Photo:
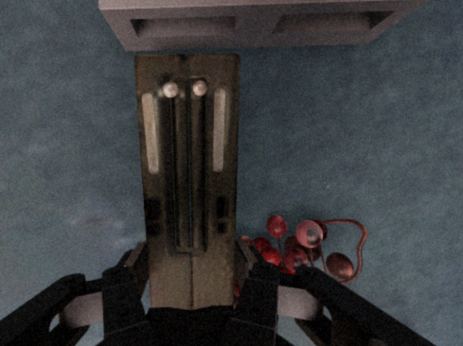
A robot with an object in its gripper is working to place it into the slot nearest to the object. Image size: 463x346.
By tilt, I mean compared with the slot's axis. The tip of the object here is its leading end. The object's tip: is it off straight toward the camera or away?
Toward, by 6°.
